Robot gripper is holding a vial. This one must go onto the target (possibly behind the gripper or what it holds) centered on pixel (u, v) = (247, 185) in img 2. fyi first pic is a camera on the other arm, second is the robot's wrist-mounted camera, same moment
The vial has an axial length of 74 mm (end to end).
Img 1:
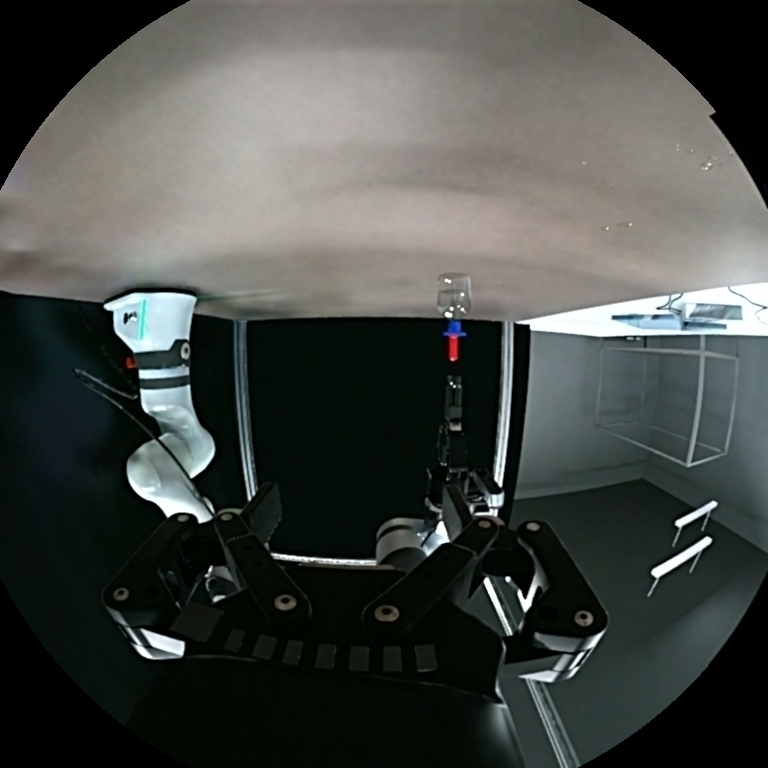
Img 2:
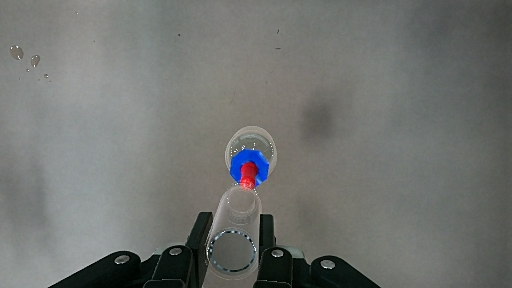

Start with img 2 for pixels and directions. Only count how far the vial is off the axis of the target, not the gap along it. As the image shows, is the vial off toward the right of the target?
No

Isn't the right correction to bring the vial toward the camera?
No

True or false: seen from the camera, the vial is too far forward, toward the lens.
True
